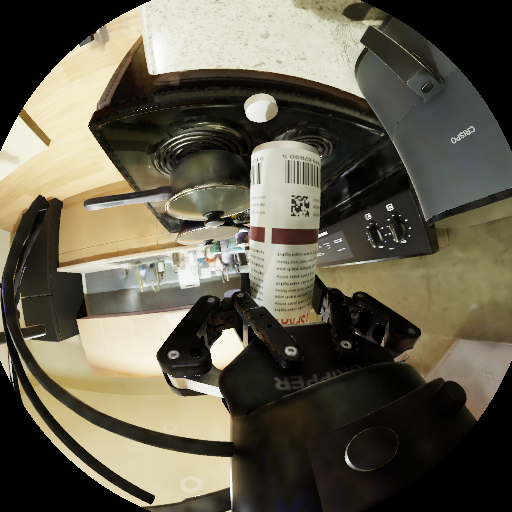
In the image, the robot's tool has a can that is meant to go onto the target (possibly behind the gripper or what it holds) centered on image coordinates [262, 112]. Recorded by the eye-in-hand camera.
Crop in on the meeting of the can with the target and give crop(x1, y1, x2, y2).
crop(210, 80, 440, 310)
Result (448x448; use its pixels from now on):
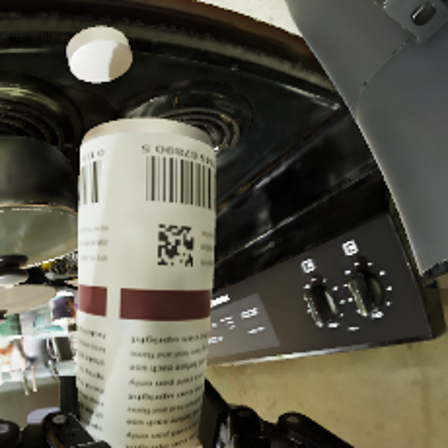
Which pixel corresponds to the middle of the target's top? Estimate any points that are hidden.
(101, 62)
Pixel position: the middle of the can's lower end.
(147, 139)
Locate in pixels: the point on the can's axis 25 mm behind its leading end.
(147, 199)
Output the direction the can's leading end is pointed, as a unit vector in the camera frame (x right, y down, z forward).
[0.02, -0.97, -0.23]
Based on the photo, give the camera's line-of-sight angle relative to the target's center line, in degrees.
43 degrees
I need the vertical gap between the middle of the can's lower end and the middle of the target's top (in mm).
34.8 mm
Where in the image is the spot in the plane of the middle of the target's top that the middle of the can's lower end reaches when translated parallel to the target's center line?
(128, 80)
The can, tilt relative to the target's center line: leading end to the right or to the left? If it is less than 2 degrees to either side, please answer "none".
Right
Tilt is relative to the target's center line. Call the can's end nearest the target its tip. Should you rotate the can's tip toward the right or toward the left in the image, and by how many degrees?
Toward the left, 14°
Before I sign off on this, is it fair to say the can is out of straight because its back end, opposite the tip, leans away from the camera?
Yes
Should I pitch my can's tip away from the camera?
Yes.
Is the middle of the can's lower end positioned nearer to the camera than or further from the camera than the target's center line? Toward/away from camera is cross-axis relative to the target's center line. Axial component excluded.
Further
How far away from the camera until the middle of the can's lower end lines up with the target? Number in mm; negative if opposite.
-15.2
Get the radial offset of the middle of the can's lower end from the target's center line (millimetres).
17.6 mm
